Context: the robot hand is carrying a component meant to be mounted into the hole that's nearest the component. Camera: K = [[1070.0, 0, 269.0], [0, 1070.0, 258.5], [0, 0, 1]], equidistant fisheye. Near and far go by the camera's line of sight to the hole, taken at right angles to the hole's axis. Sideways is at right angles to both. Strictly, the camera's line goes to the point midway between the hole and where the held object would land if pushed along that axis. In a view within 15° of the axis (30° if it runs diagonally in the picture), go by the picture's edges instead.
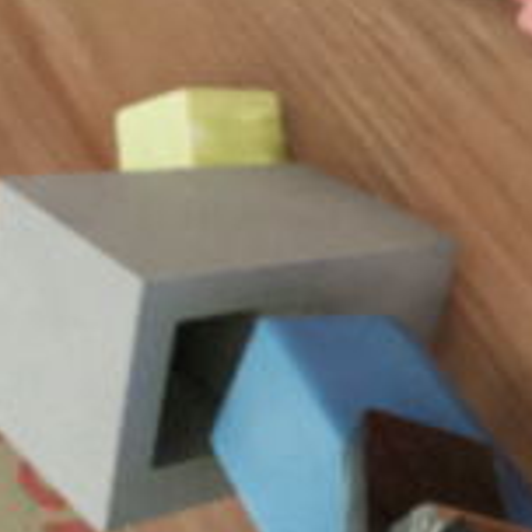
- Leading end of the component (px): x=302, y=374
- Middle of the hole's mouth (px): x=229, y=384
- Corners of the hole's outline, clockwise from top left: x=175, y=321, x=305, y=300, x=274, y=437, x=150, y=470
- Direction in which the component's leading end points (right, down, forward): [-0.42, -0.60, 0.68]
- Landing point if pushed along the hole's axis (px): x=260, y=346
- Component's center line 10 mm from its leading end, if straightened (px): x=341, y=400
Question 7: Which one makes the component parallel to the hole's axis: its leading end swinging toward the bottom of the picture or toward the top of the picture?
Down
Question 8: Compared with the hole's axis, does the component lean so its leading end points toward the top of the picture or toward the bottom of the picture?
Up
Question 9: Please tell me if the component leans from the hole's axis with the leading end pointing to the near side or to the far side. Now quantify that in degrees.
2 degrees to the far side
